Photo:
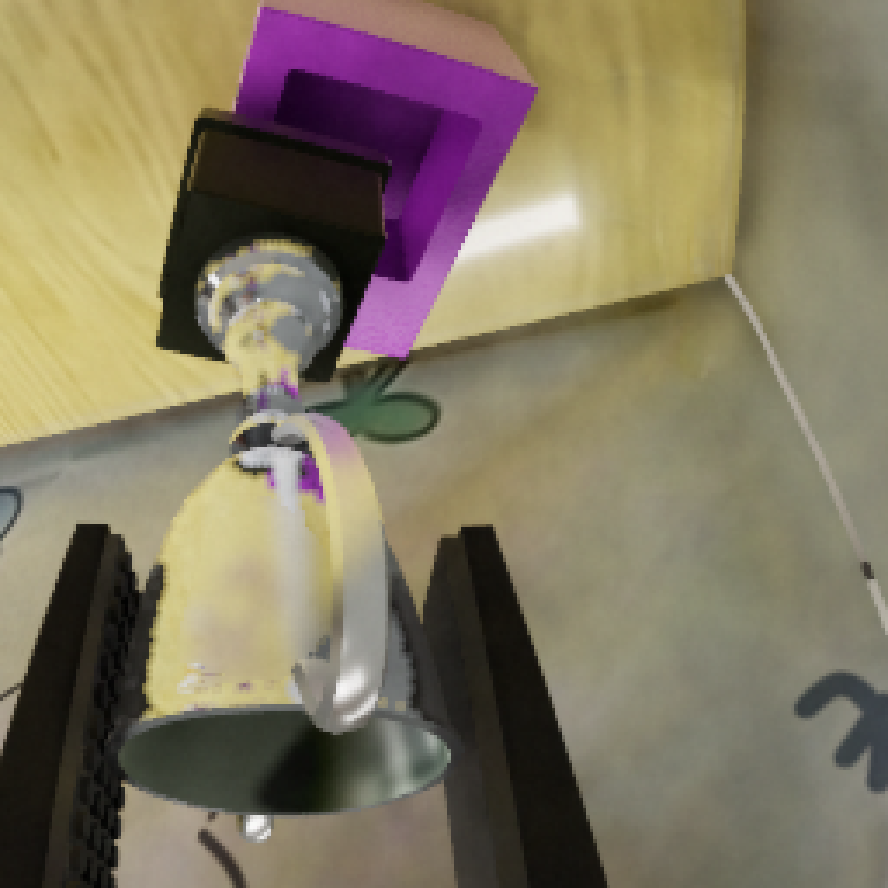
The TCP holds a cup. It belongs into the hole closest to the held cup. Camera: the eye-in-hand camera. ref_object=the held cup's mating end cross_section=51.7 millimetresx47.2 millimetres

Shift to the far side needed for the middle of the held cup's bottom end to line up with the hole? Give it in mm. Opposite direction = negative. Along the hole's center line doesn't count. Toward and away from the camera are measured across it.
+0.2
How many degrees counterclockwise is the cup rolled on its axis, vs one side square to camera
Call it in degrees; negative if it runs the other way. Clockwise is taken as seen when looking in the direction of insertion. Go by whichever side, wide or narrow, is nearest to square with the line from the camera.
-11.6
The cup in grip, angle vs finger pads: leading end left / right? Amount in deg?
left, 0.8°
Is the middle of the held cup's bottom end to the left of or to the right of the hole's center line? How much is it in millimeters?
left, 23.2 mm
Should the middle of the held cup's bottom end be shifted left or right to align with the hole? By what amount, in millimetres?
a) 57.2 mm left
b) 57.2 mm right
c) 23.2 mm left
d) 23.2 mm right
d
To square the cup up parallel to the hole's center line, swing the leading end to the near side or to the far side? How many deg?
near side, 6.2°
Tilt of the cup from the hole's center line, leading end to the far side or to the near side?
far side
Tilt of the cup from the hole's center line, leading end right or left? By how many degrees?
left, 0.9°
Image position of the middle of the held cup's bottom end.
(268, 220)
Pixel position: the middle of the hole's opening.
(356, 185)
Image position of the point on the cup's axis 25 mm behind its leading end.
(265, 271)
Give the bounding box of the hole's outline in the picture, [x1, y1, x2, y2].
[239, 67, 484, 283]
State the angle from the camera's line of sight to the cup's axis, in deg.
27.2°
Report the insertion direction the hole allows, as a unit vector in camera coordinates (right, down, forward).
[-0.04, -0.71, 0.71]
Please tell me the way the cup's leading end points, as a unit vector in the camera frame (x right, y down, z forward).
[-0.05, -0.63, 0.78]
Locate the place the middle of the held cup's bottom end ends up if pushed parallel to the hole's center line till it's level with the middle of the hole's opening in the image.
(270, 187)
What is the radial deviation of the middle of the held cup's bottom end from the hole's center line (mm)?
23.2 mm
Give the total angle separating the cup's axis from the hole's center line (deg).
6.3°
